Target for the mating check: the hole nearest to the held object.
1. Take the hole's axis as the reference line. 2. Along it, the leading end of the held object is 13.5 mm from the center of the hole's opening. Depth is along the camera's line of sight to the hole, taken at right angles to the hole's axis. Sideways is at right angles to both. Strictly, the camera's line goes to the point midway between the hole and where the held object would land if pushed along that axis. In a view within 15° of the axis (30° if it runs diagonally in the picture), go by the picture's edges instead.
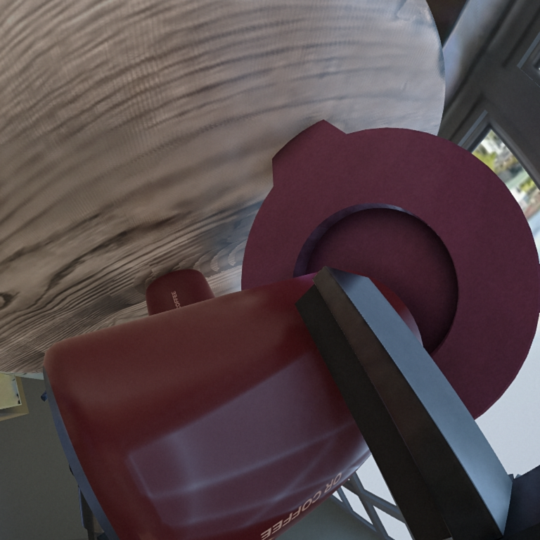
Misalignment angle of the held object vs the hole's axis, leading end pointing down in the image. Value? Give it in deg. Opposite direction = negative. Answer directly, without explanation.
-0.5
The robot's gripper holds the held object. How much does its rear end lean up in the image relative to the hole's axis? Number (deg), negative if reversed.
-0.5
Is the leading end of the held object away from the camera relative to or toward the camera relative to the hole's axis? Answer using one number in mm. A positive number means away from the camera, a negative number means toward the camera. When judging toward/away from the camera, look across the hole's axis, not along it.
23.3
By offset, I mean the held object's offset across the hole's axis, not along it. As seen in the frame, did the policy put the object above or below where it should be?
Below
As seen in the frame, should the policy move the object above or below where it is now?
Above
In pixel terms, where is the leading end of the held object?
(335, 357)
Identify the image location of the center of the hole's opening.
(366, 294)
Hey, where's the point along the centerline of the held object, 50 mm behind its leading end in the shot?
(269, 399)
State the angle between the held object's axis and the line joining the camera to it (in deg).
31.1°
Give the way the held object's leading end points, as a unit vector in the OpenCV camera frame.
[0.62, -0.03, 0.78]
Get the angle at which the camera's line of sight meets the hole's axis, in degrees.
19.4°
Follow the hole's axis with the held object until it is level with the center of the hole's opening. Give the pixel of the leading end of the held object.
(346, 350)
